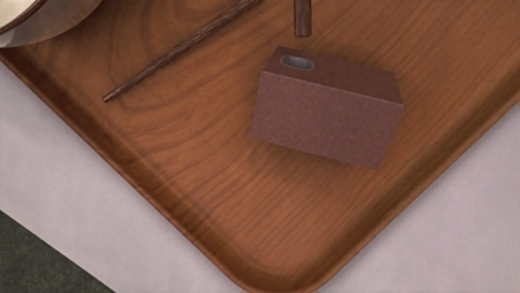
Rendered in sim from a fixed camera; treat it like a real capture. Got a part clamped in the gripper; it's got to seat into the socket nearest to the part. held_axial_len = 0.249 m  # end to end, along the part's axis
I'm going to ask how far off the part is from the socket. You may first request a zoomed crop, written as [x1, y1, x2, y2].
[250, 0, 350, 100]
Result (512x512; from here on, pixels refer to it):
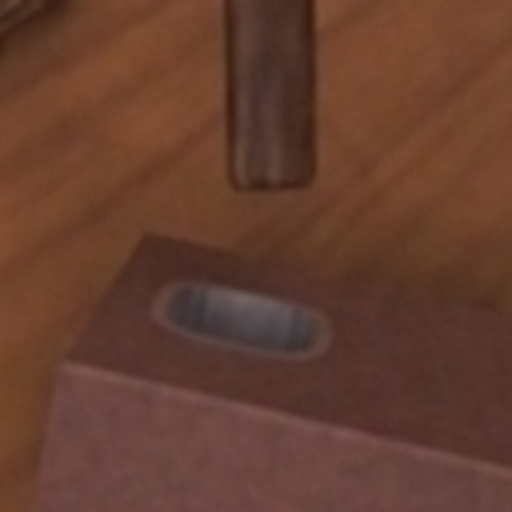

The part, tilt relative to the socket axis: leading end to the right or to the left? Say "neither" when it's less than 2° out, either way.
right

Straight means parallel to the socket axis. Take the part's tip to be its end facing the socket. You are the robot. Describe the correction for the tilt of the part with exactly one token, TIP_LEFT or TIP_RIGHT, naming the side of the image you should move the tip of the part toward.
TIP_LEFT

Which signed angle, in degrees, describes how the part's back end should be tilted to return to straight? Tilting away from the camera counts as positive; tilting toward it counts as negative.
-16°

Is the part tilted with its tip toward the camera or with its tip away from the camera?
It's tilted 16° with its tip toward the camera.

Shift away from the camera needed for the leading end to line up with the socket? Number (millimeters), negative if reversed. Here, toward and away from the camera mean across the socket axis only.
+4.5

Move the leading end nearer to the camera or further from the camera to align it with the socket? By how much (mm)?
4.5 mm further

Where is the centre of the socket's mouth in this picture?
(243, 318)

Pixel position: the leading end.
(272, 190)

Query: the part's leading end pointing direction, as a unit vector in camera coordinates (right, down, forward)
[0.05, 0.96, 0.27]

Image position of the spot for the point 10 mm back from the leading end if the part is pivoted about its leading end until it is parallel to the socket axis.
(306, 42)

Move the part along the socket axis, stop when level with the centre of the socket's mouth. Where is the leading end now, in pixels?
(238, 338)
